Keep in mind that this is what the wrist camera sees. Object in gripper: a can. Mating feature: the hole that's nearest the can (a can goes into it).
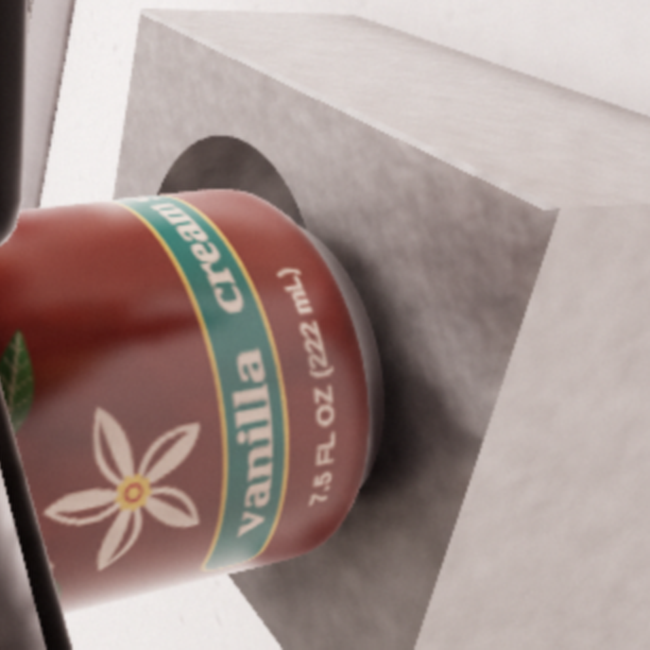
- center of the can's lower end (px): (286, 361)
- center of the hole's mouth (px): (218, 298)
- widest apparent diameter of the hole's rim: 330 px
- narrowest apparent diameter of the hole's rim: 175 px
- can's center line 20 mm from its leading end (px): (175, 380)
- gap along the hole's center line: 1.7 mm
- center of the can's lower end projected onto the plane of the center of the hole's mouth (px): (295, 360)
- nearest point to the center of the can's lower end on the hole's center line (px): (210, 299)
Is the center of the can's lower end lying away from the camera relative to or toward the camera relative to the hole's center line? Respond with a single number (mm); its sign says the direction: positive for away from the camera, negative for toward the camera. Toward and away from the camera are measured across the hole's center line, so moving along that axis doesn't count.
-21.1
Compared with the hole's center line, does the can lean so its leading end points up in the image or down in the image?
up
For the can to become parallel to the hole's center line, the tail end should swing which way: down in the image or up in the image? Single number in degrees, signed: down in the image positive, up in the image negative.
-3.7
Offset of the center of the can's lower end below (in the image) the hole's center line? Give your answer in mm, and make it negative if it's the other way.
11.5
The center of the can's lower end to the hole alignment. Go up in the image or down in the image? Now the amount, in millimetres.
up, 11.5 mm
